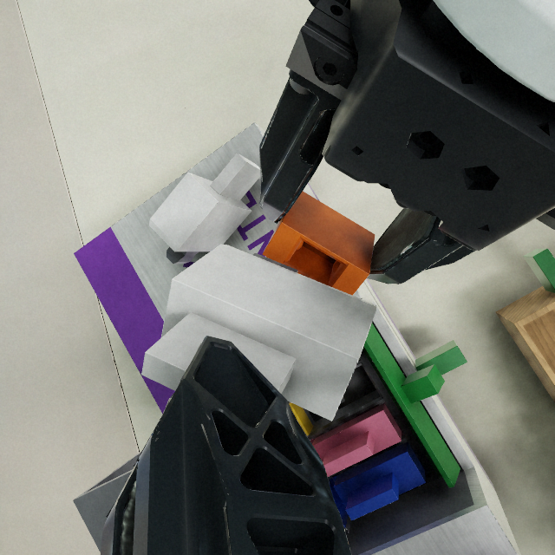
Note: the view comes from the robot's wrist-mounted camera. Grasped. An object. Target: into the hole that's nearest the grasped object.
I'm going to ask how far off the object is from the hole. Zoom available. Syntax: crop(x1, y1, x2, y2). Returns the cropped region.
crop(120, 160, 380, 420)
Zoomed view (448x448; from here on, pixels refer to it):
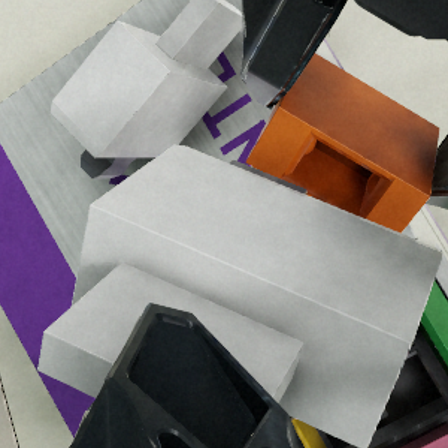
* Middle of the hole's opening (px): (336, 178)
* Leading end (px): (269, 188)
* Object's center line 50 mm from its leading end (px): (132, 335)
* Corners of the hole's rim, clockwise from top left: (311, 136), (388, 180), (359, 218), (285, 176)
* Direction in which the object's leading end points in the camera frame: [0.33, -0.37, 0.87]
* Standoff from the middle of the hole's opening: 11.2 mm
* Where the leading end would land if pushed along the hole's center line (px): (283, 156)
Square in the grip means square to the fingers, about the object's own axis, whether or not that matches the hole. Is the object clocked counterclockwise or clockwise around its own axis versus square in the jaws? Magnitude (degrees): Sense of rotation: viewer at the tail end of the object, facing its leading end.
Counterclockwise, 13.5°
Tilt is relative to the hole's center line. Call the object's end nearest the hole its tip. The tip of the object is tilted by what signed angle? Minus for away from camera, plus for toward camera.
-7.7°
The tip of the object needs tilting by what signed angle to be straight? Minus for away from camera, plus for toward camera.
+7.7°
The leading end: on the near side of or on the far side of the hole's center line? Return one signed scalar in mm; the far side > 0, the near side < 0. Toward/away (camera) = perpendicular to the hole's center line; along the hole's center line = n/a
-0.3
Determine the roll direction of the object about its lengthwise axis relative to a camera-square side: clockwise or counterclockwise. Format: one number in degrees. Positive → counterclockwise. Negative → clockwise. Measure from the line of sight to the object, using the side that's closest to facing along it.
23.7
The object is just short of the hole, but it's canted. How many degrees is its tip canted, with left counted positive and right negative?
-8.7°
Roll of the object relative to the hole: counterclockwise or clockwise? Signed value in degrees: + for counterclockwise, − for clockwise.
14.3
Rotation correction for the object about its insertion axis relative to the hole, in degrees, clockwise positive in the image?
+14.3
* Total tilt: 11.6°
